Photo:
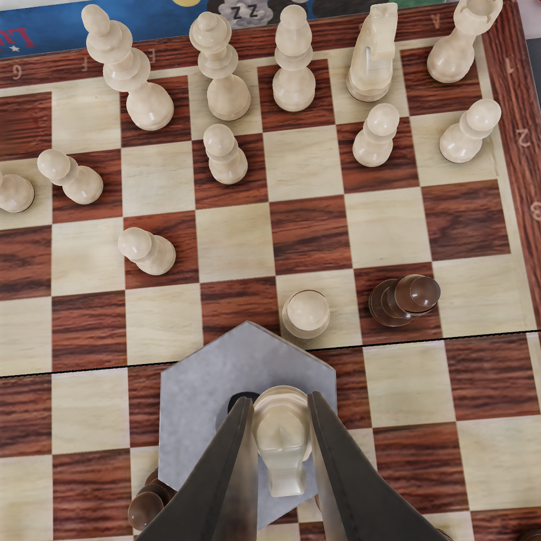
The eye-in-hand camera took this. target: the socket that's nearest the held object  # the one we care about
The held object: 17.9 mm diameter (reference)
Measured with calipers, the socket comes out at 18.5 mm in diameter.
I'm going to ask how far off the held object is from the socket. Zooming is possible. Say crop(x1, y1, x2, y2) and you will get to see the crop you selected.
crop(170, 300, 390, 520)
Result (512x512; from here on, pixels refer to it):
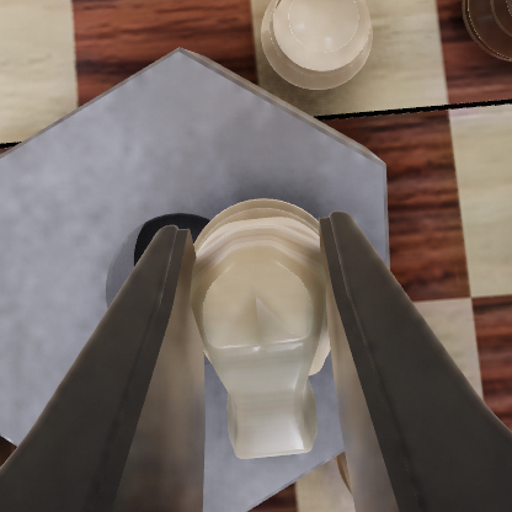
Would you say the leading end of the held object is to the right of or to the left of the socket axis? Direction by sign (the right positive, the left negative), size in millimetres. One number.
10.8
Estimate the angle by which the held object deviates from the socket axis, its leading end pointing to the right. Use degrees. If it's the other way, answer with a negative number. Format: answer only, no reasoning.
-1.5
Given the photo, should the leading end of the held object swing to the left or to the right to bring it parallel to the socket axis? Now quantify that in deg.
1.5° right
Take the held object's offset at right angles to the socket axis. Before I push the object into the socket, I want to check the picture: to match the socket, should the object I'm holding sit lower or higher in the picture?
lower
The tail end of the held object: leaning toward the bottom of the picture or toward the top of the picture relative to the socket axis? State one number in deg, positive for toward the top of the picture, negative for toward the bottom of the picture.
-1.3
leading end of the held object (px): (264, 277)
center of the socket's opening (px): (179, 290)
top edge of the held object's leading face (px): (264, 197)
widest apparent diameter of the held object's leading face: 162 px
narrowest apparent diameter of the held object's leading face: 154 px
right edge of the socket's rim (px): (254, 291)
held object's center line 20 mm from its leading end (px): (263, 322)
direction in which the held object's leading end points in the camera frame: [0.03, 0.14, 0.99]
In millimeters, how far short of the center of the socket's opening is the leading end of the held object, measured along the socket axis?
Can't tell exactly when looking along the axis: about 5 to 19 mm. A side view would settle it.
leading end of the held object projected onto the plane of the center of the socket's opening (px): (266, 264)
